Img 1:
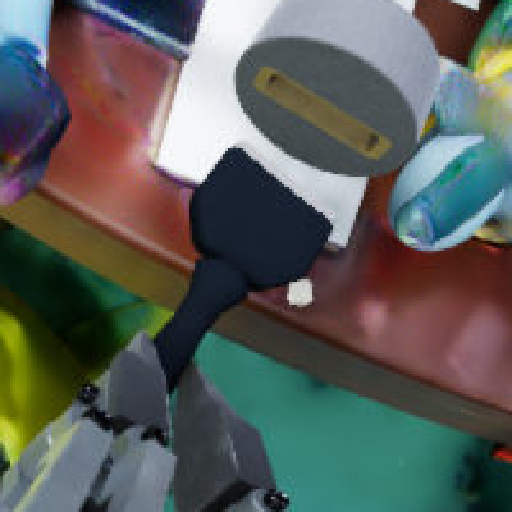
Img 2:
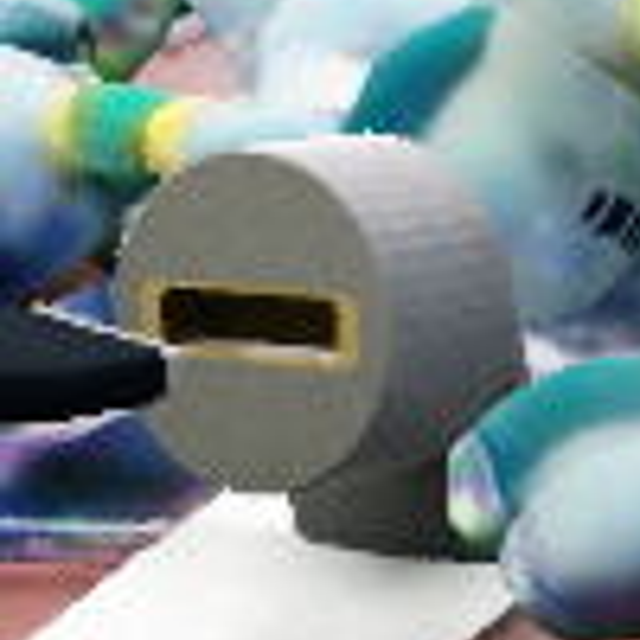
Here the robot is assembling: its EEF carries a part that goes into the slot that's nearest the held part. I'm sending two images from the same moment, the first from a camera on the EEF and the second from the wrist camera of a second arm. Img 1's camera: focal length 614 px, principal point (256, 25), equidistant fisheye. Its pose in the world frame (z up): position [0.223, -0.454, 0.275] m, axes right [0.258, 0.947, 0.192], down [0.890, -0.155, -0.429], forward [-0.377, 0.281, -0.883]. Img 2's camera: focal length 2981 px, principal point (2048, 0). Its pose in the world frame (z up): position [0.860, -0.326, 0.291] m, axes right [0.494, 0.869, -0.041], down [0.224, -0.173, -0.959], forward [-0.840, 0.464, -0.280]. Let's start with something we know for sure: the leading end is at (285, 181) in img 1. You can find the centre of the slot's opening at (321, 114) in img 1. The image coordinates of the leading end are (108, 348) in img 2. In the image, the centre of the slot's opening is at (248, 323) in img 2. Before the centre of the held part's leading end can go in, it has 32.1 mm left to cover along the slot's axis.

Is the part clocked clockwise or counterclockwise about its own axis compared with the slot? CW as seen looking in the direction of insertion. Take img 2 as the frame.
Clockwise
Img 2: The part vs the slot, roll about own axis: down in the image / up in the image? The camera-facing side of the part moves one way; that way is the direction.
Down
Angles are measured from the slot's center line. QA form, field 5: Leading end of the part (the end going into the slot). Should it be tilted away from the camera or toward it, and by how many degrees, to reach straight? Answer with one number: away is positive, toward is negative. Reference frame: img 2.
4°
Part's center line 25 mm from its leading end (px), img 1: (247, 238)
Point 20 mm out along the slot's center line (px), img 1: (300, 154)
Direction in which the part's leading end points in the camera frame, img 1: [0.50, -0.59, 0.64]
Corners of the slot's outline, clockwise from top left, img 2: (160, 285), (337, 299), (338, 362), (161, 347)
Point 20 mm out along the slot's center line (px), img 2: (163, 339)
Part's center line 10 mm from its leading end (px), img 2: (58, 357)
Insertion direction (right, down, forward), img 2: [0.28, -0.05, 0.96]
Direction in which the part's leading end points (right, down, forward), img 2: [0.34, -0.06, 0.94]
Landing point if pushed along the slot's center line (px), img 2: (248, 323)
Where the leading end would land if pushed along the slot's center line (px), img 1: (321, 113)
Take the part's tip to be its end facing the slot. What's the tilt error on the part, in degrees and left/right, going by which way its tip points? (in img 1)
4° right
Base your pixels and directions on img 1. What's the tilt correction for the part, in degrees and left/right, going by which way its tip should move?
4° left
